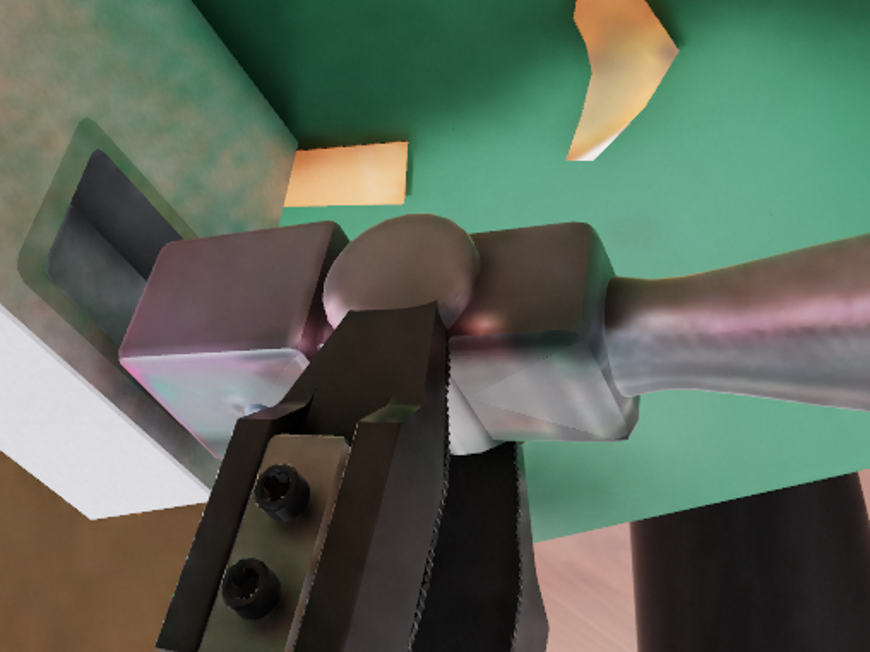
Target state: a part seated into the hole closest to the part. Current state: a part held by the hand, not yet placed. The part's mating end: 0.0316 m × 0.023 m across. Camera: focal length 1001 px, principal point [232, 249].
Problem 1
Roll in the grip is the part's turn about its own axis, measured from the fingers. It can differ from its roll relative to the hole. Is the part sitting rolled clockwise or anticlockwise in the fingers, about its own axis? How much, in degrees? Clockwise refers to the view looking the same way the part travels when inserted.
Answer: Anticlockwise, 1°

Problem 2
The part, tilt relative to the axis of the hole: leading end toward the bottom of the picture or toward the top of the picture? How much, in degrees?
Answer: Up, 9°

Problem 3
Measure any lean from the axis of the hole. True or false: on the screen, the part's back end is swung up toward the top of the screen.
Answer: False

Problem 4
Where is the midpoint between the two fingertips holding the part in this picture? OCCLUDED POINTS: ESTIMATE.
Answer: [460, 302]

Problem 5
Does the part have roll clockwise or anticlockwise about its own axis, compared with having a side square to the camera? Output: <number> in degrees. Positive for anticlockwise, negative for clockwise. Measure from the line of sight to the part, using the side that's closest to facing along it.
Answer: -36

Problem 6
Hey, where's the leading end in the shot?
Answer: [188, 354]

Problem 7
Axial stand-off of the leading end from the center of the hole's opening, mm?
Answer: 5.6 mm

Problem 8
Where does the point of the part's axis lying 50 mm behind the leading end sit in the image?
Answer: [488, 337]

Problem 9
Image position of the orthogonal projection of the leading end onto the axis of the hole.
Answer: [168, 269]

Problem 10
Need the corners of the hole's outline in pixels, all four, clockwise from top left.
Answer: [96, 143], [222, 281], [187, 410], [40, 272]

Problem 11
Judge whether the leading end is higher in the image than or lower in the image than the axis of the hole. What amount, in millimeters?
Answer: Lower, 14.2 mm

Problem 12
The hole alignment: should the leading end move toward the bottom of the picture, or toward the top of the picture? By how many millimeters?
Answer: Up, 14.2 mm

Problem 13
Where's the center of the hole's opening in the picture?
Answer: [141, 277]

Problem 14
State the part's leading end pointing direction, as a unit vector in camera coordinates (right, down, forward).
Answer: [-0.83, 0.10, 0.55]

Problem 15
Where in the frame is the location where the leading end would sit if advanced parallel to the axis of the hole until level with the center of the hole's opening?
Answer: [162, 361]

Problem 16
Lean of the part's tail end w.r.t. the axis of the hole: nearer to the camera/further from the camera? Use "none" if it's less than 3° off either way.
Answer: none

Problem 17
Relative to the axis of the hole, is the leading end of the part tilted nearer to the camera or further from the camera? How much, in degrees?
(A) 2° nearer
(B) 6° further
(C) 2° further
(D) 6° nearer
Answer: C
